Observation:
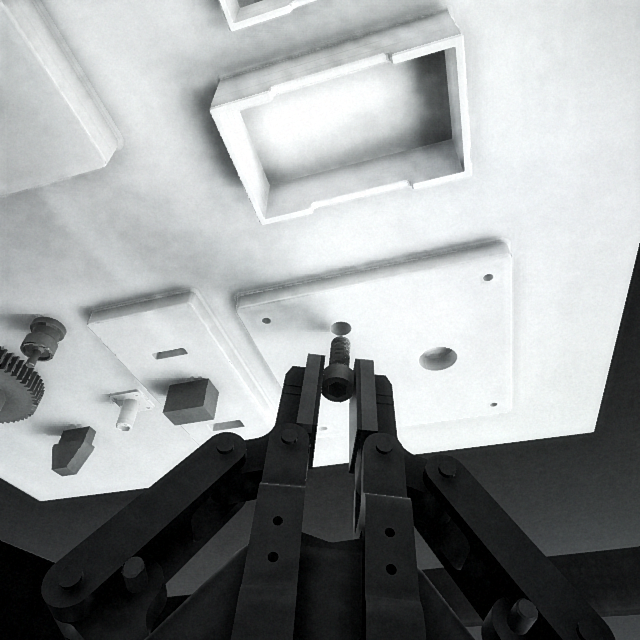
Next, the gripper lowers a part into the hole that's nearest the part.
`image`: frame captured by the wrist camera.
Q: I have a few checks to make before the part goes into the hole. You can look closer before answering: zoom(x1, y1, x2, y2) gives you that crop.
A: zoom(280, 280, 420, 420)
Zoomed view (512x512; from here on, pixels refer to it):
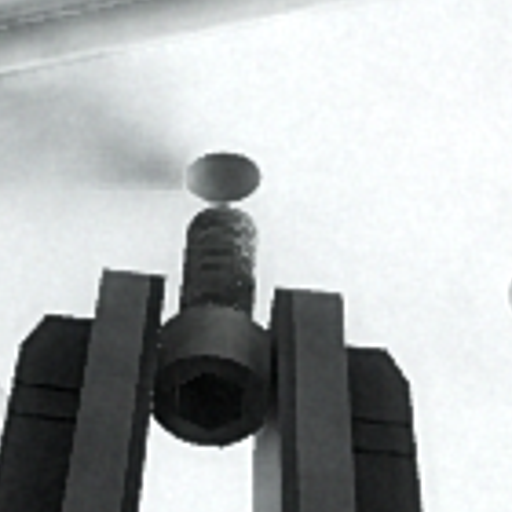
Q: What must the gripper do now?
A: Tilt the part's tail end 4° right and 13° to the far side, pivoting on its leading end. Then slide it straight in.
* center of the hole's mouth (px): [222, 178]
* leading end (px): [222, 233]
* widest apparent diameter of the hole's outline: 76 px
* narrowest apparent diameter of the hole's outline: 51 px
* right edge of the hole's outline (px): [260, 177]
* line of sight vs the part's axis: 37°
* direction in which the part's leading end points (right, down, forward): [0.08, -0.56, 0.82]
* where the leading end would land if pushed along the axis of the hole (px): [220, 179]
